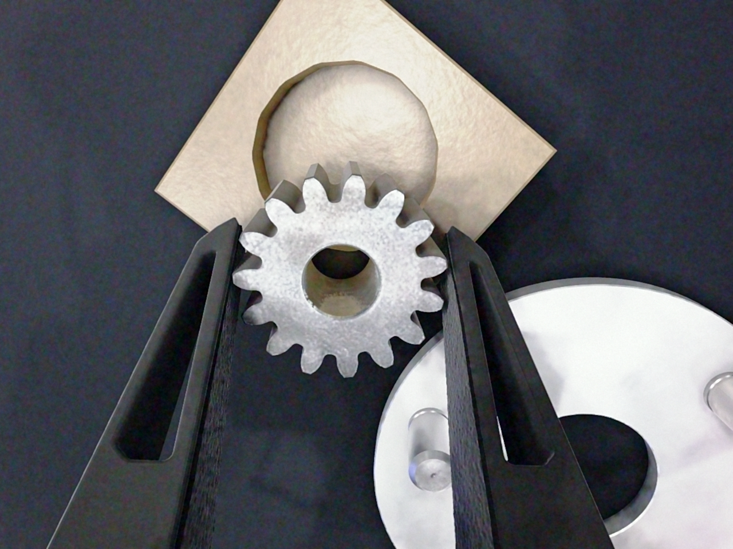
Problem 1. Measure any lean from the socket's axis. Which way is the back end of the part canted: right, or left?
It's canted right.

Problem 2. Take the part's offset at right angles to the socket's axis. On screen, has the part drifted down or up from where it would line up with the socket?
Down

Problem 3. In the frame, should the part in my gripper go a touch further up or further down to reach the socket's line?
up

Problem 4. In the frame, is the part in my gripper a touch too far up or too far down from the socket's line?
down

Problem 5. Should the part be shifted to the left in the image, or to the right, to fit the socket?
It should be shifted to the right.

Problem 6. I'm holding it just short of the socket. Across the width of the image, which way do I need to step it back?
To the right.

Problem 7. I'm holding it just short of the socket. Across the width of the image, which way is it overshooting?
To the left.
